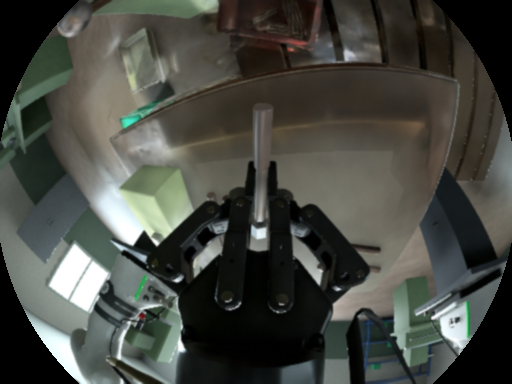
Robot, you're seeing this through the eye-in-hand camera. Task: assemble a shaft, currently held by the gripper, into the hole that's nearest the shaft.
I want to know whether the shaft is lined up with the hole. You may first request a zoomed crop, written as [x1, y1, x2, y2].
[220, 170, 320, 270]
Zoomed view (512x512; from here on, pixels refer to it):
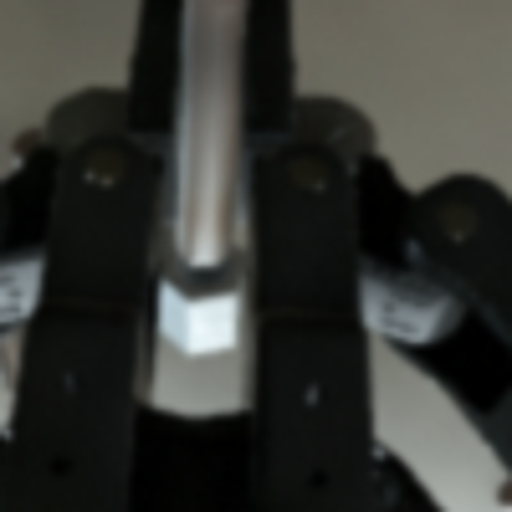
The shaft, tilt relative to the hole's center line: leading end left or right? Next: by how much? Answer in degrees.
1 degree left
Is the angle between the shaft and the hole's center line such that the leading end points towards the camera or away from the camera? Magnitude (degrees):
8 degrees away
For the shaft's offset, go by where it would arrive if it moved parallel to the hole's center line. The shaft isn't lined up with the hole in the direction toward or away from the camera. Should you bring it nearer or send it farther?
Farther
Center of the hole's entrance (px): x=202, y=263
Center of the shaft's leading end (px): x=204, y=244
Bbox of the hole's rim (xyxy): [174, 242, 230, 286]
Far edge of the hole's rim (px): x=203, y=242
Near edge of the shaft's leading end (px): x=204, y=268
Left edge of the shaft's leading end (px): x=175, y=243
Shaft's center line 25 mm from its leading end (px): x=206, y=176
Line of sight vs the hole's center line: 38 degrees
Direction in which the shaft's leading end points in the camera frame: [0.00, 0.64, 0.77]
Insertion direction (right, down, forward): [0.01, 0.74, 0.67]
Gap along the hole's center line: 11.5 mm
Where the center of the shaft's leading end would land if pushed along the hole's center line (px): x=203, y=276
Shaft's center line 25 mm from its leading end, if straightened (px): x=205, y=162
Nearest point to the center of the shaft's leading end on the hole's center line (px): x=203, y=231
